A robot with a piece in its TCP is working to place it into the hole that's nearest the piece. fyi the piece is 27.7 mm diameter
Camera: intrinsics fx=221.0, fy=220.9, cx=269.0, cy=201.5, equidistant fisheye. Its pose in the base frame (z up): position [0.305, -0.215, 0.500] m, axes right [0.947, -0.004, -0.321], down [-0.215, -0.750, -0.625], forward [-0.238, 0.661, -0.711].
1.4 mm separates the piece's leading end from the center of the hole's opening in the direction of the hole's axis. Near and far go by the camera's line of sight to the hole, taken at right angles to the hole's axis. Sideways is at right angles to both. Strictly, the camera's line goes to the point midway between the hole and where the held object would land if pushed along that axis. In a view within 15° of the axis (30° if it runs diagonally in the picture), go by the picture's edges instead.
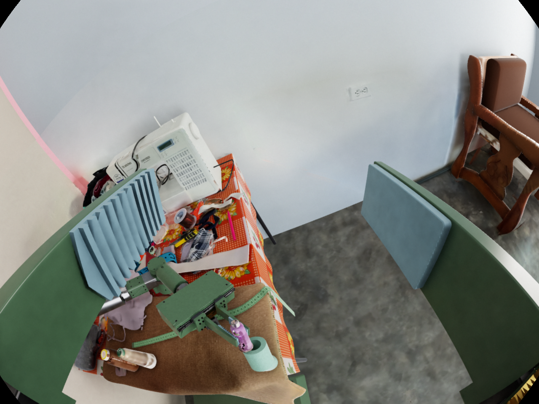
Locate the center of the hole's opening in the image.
x=253, y=345
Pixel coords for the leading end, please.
x=246, y=347
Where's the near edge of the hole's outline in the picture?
x=255, y=349
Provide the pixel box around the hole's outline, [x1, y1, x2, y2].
[246, 339, 260, 350]
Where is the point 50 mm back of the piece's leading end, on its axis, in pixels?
x=238, y=329
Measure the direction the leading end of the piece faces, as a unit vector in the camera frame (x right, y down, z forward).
[0.22, 0.96, 0.19]
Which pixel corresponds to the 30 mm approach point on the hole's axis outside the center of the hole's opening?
x=248, y=334
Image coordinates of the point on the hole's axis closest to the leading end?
x=253, y=344
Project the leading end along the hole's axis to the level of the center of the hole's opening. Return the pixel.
x=246, y=347
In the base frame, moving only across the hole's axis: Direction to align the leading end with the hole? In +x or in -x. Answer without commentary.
+x
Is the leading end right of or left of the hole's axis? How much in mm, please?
left, 14.2 mm
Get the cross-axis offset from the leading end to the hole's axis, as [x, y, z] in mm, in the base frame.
[12.3, 5.7, -4.3]
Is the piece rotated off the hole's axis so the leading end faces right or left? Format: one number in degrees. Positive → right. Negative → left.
-2
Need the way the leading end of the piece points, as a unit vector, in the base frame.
[-0.05, -0.59, -0.80]
